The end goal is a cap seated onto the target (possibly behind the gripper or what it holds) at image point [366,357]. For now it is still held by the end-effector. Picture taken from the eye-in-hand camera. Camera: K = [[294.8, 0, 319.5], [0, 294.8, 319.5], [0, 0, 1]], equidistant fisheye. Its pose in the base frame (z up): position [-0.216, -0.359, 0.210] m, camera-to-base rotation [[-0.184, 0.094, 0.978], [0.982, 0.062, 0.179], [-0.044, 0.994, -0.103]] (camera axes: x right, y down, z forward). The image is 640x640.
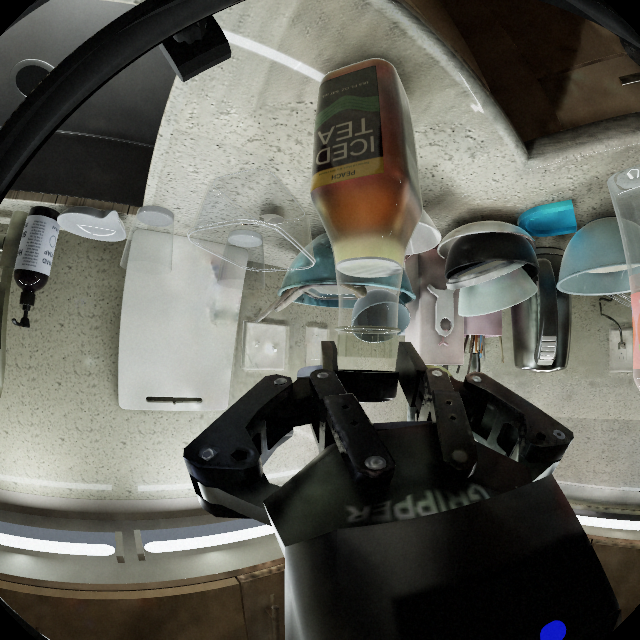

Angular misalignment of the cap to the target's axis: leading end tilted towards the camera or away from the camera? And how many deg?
2° away
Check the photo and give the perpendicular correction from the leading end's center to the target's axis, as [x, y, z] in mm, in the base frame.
[-2.3, -0.5, 0.0]
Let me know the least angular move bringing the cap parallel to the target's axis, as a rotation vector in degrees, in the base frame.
[0, 2, 0]
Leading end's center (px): (365, 370)
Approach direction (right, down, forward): [0.04, -0.99, 0.10]
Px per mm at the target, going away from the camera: 0.0
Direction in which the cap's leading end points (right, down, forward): [0.05, -0.99, 0.13]
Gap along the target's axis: 7.8 mm
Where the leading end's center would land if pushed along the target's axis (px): (365, 357)
